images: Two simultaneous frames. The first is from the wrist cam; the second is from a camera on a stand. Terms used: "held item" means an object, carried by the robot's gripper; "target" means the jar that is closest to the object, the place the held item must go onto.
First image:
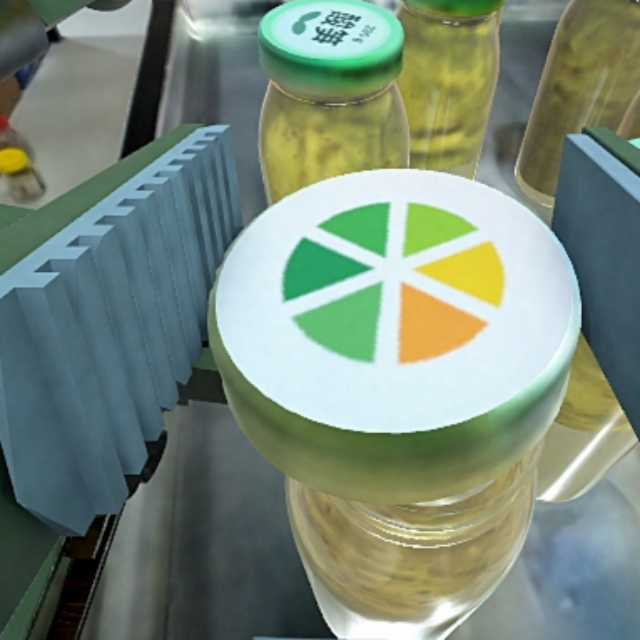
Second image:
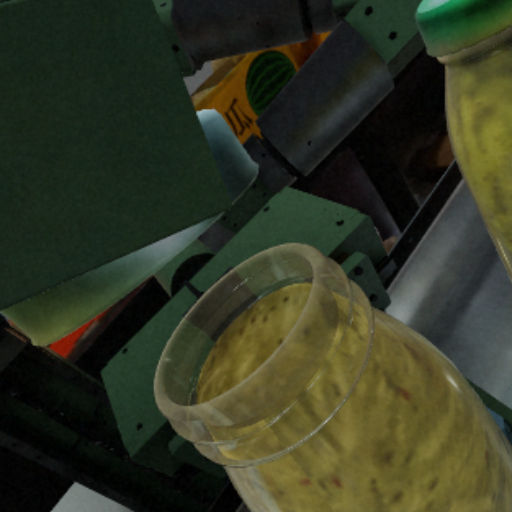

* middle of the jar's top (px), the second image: (230, 319)

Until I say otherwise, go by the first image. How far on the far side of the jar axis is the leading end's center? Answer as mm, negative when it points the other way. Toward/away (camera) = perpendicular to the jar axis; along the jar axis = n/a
-2

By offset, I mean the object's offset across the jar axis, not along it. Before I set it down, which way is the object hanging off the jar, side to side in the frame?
Left

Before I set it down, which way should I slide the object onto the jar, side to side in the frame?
Right
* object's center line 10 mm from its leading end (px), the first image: (394, 281)

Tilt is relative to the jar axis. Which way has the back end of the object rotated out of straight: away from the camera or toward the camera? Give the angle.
Away from the camera, 5°
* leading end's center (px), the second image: (150, 250)
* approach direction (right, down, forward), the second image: [0.62, 0.64, 0.45]
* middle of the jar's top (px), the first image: (428, 377)
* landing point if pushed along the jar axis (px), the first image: (390, 383)

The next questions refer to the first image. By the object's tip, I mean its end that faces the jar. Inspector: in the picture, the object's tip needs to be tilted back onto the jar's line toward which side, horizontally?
Left

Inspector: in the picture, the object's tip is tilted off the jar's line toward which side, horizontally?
Right
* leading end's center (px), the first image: (395, 325)
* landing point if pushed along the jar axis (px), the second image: (216, 312)
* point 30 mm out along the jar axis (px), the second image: (111, 206)
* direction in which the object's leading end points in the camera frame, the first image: [0.02, 0.77, 0.63]
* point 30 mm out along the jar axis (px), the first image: (449, 279)

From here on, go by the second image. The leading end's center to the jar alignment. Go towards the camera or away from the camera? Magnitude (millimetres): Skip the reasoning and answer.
7 mm towards
